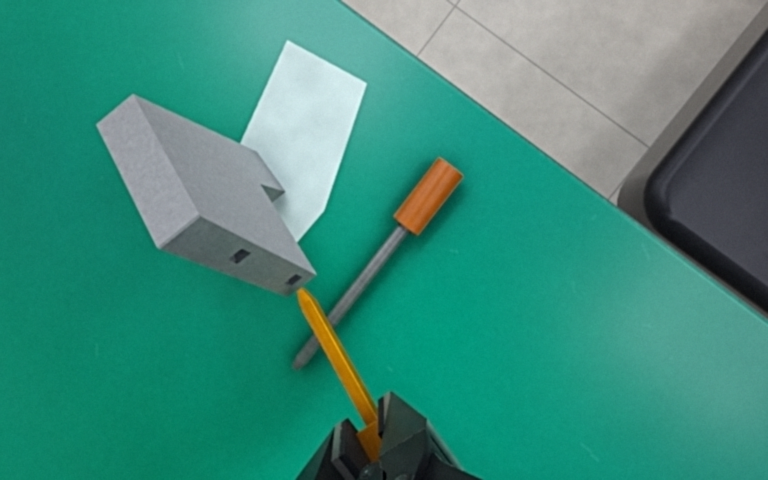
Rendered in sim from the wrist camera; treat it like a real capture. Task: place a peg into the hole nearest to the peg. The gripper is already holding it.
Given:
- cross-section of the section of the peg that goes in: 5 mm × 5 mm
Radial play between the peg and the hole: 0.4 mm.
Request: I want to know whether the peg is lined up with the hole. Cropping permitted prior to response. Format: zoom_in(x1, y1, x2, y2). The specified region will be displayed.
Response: zoom_in(250, 260, 350, 360)
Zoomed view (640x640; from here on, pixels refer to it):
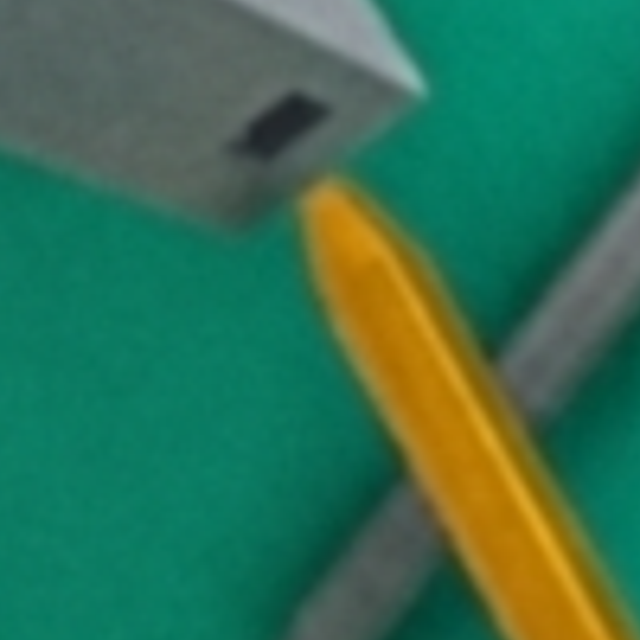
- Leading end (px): (322, 188)
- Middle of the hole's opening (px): (277, 129)

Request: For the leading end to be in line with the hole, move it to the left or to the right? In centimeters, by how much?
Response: 0.0 cm

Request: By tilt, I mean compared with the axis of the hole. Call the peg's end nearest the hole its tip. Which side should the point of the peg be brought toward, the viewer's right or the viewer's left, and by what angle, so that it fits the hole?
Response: The viewer's left, 2°
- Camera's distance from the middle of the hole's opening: 21.3 cm
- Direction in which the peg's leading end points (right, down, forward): [-0.51, -0.80, 0.31]
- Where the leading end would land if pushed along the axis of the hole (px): (283, 124)
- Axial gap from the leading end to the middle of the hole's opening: 0.5 cm

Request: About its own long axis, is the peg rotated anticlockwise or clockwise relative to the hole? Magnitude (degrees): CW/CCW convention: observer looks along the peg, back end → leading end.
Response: Hard to tell from this view: probably between 10 deg clockwise and 25 deg anticlockwise. A closer look or another angle would help.
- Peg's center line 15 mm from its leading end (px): (447, 410)
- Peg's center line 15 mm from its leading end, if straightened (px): (450, 400)

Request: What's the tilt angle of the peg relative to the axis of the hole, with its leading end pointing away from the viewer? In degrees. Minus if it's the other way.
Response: -6

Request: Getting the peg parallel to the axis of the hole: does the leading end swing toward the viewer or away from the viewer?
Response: Away
